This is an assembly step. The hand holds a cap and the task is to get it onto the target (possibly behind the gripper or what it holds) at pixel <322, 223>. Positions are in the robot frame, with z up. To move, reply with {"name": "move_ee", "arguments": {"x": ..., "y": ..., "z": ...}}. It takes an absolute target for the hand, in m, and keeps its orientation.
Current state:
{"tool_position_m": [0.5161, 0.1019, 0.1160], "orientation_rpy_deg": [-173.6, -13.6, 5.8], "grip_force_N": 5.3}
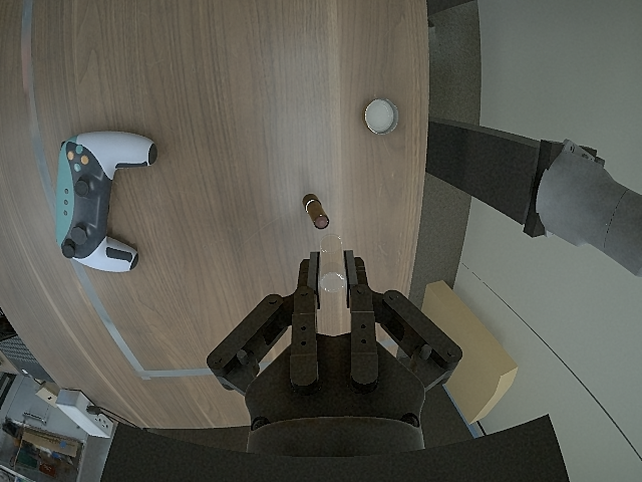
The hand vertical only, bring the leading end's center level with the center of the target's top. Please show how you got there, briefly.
Now at [0.5161, 0.1019, 0.1160]
Move by [0.0000, 0.0000, -0.0320]
x: 0.5161 + 0.0000 = 0.5161
y: 0.1019 + 0.0000 = 0.1019
z: 0.1160 - 0.0320 = 0.0840
Answer: {"name": "move_ee", "arguments": {"x": 0.5161, "y": 0.1019, "z": 0.0840}}
